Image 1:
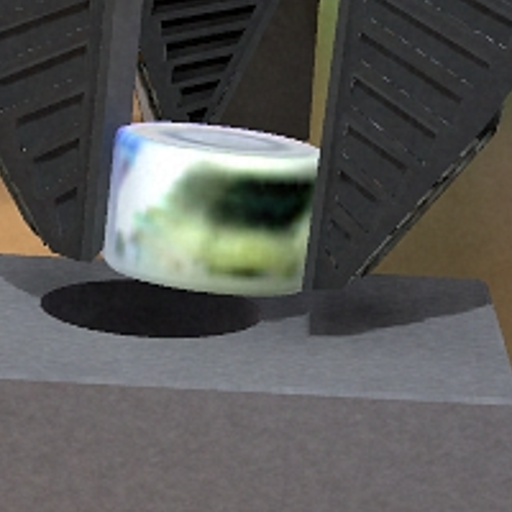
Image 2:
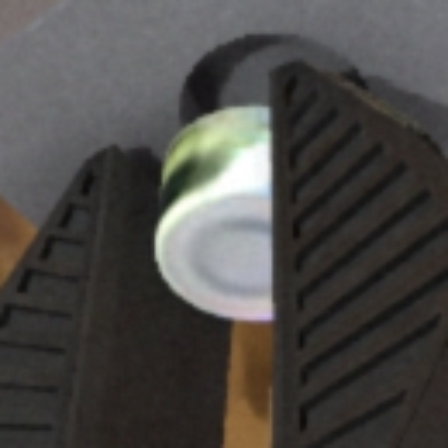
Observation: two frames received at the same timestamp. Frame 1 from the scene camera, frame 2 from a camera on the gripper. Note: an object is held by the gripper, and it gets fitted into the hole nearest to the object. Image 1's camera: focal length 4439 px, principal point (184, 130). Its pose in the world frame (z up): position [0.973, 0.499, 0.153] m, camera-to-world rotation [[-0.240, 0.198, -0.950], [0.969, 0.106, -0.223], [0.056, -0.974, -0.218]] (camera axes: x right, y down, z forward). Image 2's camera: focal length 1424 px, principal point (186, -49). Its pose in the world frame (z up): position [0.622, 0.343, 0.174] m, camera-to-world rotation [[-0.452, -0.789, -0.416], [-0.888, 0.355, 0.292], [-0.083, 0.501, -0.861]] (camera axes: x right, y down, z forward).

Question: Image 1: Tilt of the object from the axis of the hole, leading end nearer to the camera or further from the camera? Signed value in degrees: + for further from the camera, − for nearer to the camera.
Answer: -5
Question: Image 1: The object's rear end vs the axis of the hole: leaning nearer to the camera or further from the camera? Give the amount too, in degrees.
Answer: further, 5°
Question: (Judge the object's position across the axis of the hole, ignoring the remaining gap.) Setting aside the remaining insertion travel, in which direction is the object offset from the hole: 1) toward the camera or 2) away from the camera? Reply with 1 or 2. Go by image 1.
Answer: 2
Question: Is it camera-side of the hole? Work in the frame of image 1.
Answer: No.
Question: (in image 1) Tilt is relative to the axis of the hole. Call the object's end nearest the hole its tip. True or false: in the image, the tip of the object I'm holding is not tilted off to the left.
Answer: False
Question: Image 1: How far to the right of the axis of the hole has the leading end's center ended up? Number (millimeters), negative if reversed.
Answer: 5.6
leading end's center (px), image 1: (206, 276)
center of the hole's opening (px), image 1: (151, 308)
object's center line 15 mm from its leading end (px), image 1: (223, 139)
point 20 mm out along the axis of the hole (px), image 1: (162, 125)
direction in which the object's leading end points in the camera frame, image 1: [-0.12, 0.98, 0.13]
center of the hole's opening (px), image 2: (275, 113)
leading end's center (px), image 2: (257, 168)
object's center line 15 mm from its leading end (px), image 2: (253, 260)
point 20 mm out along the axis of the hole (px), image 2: (270, 220)
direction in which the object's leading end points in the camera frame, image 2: [0.07, -0.59, 0.80]
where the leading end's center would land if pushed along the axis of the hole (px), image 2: (258, 153)
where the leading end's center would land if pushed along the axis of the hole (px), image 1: (204, 302)
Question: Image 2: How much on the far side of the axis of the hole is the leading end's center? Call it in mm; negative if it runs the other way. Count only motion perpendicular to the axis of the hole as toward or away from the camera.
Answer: 6.4
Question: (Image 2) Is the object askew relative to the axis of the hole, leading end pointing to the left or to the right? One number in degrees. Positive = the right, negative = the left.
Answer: -1
